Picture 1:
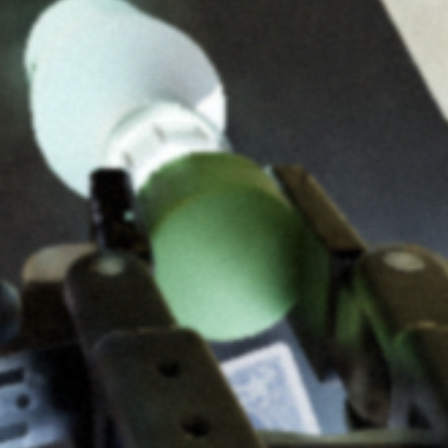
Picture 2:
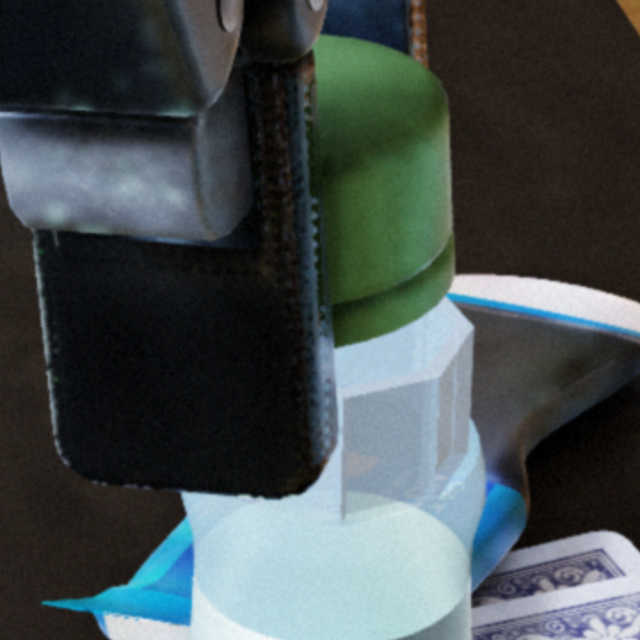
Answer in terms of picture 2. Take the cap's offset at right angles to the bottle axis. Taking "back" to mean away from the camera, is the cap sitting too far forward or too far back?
too far forward
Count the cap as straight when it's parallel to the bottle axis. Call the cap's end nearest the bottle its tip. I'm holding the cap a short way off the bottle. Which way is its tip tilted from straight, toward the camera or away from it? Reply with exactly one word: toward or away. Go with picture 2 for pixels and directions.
toward
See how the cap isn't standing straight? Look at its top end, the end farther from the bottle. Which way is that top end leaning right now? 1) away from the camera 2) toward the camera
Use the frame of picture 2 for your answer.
1
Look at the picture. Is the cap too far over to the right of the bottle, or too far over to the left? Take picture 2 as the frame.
left
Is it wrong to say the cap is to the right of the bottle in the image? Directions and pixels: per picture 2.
Yes
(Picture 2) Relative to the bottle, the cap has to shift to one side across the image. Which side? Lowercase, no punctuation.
right
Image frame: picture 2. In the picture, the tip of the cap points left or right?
right
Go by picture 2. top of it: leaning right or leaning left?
left
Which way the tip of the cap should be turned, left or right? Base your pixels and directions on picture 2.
It should be turned to the left.
